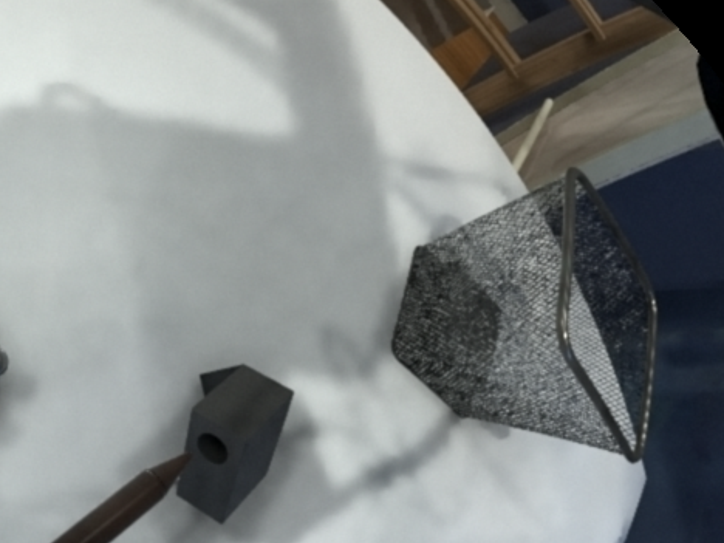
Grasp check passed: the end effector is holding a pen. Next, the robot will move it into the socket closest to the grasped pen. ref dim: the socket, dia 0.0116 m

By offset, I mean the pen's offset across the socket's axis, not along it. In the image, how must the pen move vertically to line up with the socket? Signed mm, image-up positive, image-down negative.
-3 mm
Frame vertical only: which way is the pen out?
Toward the top
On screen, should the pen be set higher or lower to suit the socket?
lower
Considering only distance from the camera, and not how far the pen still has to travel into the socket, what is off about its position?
It is too close to the camera
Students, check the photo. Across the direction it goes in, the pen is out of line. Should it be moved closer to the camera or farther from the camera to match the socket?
Farther
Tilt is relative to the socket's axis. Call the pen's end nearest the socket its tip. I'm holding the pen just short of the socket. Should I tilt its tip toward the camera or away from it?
Away from the camera.
